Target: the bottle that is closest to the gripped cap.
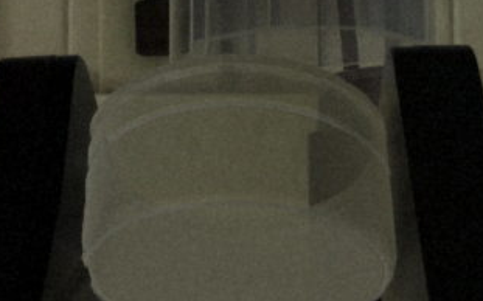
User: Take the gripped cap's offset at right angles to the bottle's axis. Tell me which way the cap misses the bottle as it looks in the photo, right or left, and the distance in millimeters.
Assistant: Left, 6 millimeters
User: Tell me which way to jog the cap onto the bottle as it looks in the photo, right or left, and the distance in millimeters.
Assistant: Right, 6 millimeters
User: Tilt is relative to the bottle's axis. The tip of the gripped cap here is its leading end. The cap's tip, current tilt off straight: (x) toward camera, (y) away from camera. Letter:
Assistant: y
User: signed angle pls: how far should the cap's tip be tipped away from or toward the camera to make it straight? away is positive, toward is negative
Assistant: -31°
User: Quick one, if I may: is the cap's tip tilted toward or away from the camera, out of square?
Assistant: Away
